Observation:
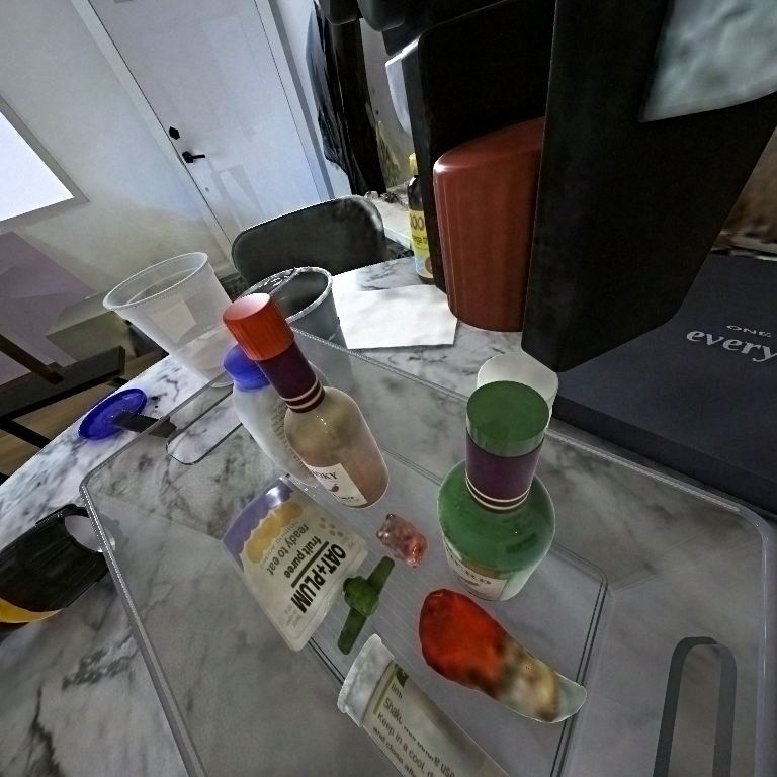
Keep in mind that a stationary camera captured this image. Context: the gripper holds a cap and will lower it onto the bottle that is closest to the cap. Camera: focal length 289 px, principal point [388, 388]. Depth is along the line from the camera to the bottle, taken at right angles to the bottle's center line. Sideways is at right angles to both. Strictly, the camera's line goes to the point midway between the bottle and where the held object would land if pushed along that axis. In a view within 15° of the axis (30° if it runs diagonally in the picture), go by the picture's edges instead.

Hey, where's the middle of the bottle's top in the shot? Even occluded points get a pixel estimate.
[506, 408]
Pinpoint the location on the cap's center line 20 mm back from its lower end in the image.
[525, 151]
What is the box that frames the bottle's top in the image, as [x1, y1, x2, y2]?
[466, 380, 549, 441]
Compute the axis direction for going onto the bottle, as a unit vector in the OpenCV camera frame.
[0.21, 0.66, 0.72]
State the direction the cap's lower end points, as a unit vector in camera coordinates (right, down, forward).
[0.25, 0.68, 0.69]
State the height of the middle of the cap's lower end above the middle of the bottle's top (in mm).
35.7 mm
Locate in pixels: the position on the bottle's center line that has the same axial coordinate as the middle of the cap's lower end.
[523, 287]
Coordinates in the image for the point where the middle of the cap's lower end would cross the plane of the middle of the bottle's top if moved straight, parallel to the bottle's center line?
[501, 412]
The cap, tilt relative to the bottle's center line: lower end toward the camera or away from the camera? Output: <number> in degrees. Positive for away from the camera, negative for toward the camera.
-2
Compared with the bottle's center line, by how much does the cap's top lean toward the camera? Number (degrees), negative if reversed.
-2
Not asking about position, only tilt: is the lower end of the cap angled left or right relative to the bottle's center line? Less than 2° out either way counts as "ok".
Right
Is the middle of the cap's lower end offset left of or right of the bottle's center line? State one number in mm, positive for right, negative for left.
-1.0
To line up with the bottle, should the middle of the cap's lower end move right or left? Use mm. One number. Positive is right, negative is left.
+1.0
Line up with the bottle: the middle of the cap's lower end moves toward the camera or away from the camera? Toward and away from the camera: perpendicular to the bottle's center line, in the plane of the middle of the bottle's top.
Away
